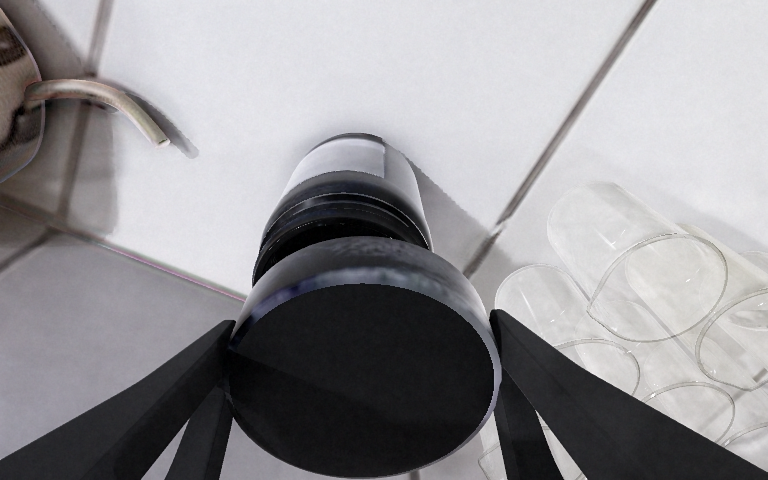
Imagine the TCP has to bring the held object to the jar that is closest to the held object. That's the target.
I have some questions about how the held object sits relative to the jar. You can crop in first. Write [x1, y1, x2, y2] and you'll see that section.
[180, 10, 650, 480]
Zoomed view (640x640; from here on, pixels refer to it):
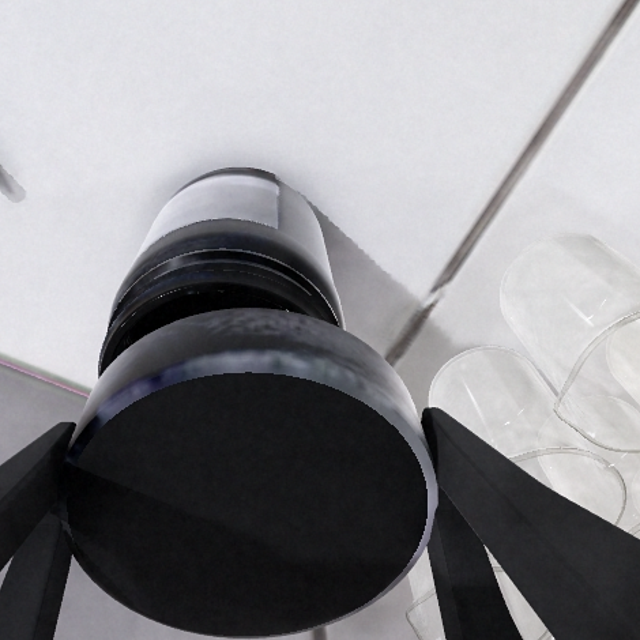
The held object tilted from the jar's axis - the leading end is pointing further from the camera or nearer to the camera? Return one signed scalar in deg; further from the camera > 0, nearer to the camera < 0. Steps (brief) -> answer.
Leading end at (250, 455)
10 mm back along its center line: (249, 493)
If it were straight, that would be at (249, 491)
The difference has a component of 1.2 px further from the camera
At about 4.32 px/mm, that's 1.2 / 4.32 = 0.3 mm
Its back end leans asin(0.3 / 10) = 2° that way, so its leading end points nearer to the camera
Answer: -2
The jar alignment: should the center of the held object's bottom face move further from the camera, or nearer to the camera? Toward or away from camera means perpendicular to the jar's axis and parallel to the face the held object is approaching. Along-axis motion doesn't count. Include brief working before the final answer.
Leading end at (250, 455), jar at (221, 393)
Gap along the axis ≈ 28.4 mm
Pushed straight on, it lands at (253, 376)
Its miss has a component of 19.3 px nearer to the camera
Scale that way ≈ 3.6 px/mm
Offset = 19.3 / 3.6 = 5.4 mm
Answer: Further
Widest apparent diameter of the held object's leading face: 340 px
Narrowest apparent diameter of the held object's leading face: 263 px
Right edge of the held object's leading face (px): (416, 465)
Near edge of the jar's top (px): (228, 280)
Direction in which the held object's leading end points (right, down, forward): [-0.02, -0.47, 0.88]
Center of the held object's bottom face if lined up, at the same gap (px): (211, 474)
